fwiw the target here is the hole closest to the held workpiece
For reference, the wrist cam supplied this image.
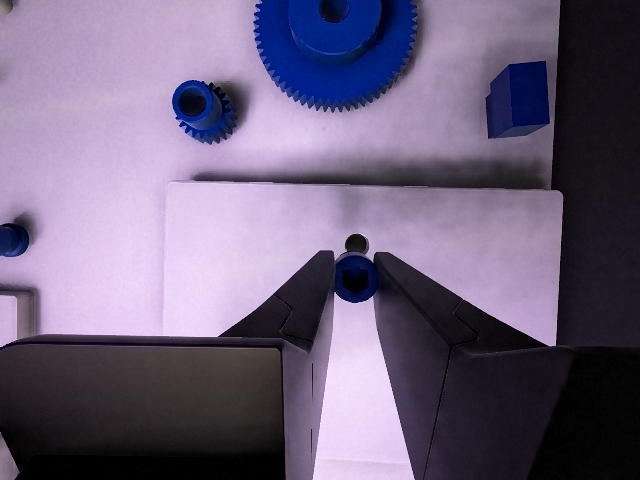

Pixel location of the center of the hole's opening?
[357, 245]
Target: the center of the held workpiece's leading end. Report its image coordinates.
[349, 263]
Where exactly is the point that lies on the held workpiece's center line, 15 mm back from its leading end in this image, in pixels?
[351, 270]
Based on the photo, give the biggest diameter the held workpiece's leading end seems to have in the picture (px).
25
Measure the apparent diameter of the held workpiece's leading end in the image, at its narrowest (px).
24
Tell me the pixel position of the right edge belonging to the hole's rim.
[369, 245]
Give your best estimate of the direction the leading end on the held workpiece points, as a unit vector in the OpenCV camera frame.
[0.02, -0.09, 1.00]
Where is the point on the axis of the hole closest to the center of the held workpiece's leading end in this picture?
[359, 247]
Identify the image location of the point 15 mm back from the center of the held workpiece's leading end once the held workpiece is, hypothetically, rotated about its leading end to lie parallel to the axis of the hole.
[350, 268]
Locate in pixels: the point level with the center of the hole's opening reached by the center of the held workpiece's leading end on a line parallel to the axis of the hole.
[348, 259]
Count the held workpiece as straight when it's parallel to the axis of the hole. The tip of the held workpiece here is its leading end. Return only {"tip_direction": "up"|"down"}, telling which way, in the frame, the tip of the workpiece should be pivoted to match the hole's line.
{"tip_direction": "down"}
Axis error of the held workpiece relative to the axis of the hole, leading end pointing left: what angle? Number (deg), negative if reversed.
2
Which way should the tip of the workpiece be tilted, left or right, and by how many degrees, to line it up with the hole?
Right, 2 degrees
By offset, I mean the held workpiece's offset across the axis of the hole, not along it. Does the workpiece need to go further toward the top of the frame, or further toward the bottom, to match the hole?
Further toward the top
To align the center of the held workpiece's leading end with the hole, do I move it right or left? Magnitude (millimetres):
3.4 mm right
